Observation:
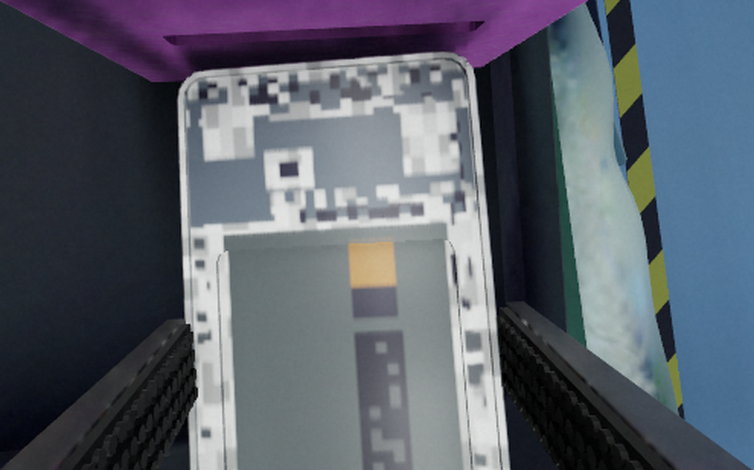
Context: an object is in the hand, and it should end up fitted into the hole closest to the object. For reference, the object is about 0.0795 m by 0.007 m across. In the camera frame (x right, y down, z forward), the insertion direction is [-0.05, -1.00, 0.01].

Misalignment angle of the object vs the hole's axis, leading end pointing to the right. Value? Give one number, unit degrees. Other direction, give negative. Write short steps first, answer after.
Leading end at (322, 63)
50 mm back along its center line: (333, 248)
If it were straight, that would be at (330, 246)
The difference has a component of 2.8 px to the right
At about 3.74 px/mm, that's 2.8 / 3.74 = 0.7 mm
Its rear end leans asin(0.7 / 50) = 1° that way, so its leading end points to the left
Answer: -1

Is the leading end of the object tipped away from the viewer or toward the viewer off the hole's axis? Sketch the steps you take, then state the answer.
If it were straight, the object would be seen about 79° from end-on
It's seen about 74° from end-on
Its rear end leans 79 - 74 = 5° toward the viewer, so its leading end points away from the viewer
Answer: Away

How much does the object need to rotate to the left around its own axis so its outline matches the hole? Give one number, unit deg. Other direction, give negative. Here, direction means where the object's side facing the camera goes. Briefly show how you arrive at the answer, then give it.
Across its leading end, its midline runs from (192, 73) to (456, 52)
Matched to the hole, that would run from (190, 71) to (454, 55)
So it's rolled about 4° to the left
Answer: -4

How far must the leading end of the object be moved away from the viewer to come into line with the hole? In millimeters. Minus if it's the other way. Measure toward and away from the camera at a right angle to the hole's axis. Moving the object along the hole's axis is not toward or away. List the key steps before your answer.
Leading end at (322, 63), hole at (323, 33)
Gap along the axis ≈ 7.2 mm
Pushed straight in, it lands at (320, 36)
Its miss has a component of 3.1 px away from the viewer
Scale that way ≈ 0.94 px/mm
Offset = 3.1 / 0.94 = 3.3 mm
Answer: -3.3
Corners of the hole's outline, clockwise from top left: (161, 35), (486, 20), (473, 31), (172, 45)
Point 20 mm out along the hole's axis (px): (326, 108)
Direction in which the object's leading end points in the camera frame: [-0.06, -0.99, 0.09]
